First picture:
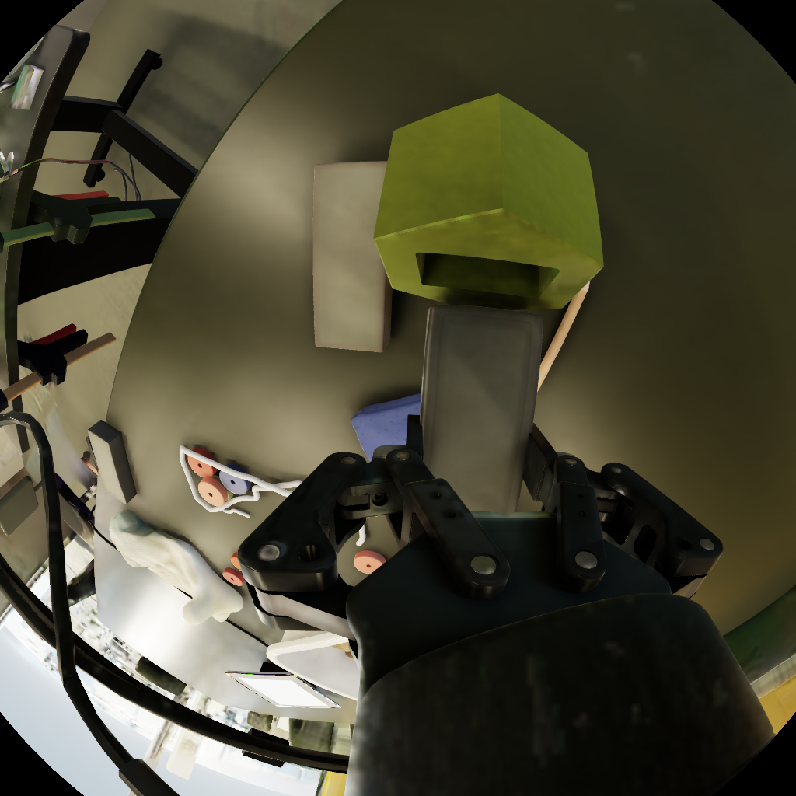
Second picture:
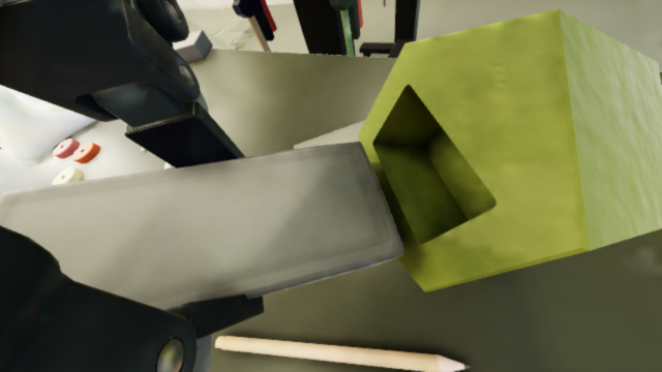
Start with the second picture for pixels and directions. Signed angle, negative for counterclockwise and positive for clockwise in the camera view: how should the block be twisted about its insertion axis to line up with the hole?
-6°
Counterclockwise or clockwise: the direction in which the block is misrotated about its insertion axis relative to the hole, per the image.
clockwise
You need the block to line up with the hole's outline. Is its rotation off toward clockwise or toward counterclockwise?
It's off toward clockwise.
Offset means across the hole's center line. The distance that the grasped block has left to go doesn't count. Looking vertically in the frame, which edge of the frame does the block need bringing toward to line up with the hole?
The top edge
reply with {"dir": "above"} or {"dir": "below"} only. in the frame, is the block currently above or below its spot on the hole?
{"dir": "below"}
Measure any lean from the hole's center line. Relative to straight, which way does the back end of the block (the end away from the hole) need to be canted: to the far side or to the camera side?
Camera side
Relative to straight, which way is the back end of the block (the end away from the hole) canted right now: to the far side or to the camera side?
Far side
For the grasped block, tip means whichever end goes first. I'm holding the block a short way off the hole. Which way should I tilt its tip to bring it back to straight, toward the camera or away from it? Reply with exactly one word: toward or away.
away
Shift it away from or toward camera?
Toward
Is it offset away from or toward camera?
Away
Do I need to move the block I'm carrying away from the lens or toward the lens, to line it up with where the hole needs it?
I need to move it toward the lens.
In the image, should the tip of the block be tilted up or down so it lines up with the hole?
down
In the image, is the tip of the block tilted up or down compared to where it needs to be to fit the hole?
up
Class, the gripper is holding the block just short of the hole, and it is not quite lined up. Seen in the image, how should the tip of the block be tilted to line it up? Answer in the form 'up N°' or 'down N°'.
down 8°
